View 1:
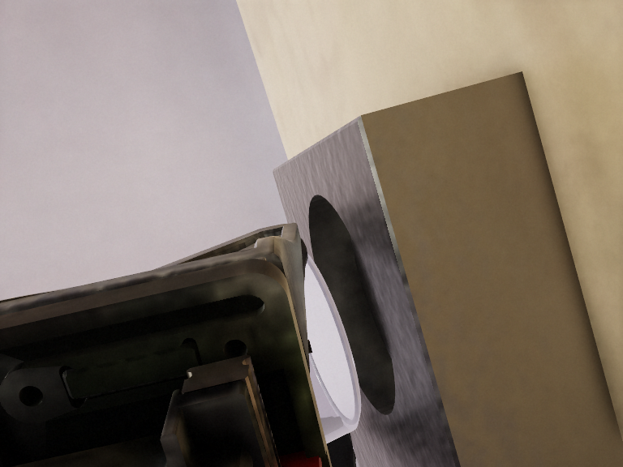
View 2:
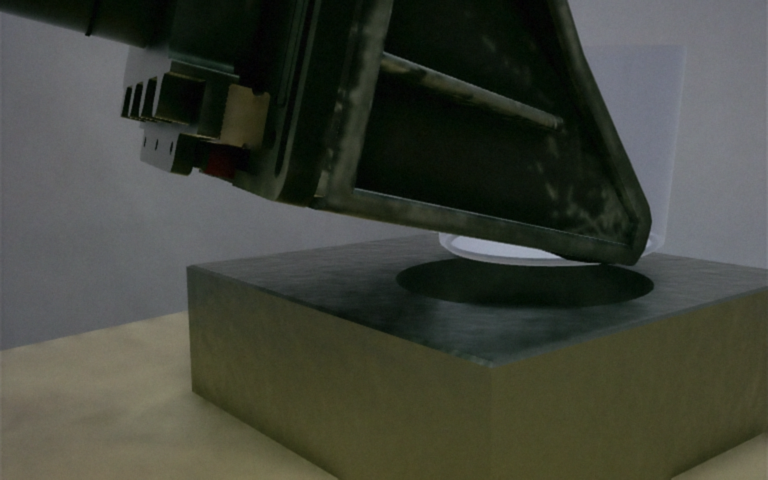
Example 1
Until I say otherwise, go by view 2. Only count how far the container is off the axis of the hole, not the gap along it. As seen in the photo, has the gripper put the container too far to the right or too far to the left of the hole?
It has put it too far to the right.
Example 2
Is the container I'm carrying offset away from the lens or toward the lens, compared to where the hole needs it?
It's offset away from the lens.
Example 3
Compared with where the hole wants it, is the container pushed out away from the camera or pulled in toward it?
Pushed out
